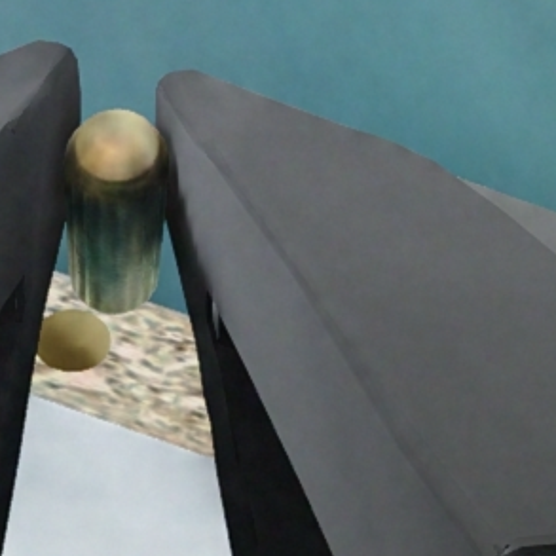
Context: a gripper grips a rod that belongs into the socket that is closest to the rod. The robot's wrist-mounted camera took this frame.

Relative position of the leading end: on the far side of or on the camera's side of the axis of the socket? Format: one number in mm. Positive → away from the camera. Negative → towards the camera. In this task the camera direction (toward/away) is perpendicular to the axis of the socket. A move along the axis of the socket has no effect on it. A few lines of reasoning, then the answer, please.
Leading end at (113, 283), socket at (71, 340)
Gap along the axis ≈ 19.6 mm
Pushed straight in, it lands at (110, 410)
Its miss has a component of 69.6 px towards the camera
Scale that way ≈ 8.13 px/mm
Offset = 69.6 / 8.13 = 8.6 mm
=> -8.6
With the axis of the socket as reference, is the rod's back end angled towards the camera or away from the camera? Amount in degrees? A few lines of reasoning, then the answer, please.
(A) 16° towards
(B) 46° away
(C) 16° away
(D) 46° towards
Leading end at (113, 283)
20 mm back along its center line: (116, 174)
If it were straight, that would be at (118, 118)
The difference has a component of 49.6 px towards the camera
At about 9.25 px/mm, that's 49.6 / 9.25 = 5.4 mm
Its back end leans asin(5.4 / 20) = 16° that way, so its leading end points away from the camera
=> A
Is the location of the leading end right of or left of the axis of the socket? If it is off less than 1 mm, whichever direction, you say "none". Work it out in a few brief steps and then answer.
Leading end at (113, 283), socket at (71, 340)
Gap along the axis ≈ 19.6 mm
Pushed straight in, it lands at (110, 410)
Its miss has a component of 38.9 px right
Scale that way ≈ 9.95 px/mm
Offset = 38.9 / 9.95 = 3.9 mm
=> right
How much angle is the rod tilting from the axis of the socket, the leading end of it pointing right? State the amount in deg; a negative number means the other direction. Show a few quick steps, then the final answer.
Leading end at (113, 283)
20 mm back along its center line: (116, 174)
If it were straight, that would be at (118, 118)
The difference has a component of 2.5 px left
At about 13.14 px/mm, that's 2.5 / 13.14 = 0.2 mm
Its back end leans asin(0.2 / 20) = 1° that way, so its leading end points right
=> 1
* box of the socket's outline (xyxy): [32, 309, 111, 372]
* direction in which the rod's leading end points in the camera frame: [-0.02, 0.46, 0.89]
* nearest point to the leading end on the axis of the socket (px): (70, 211)
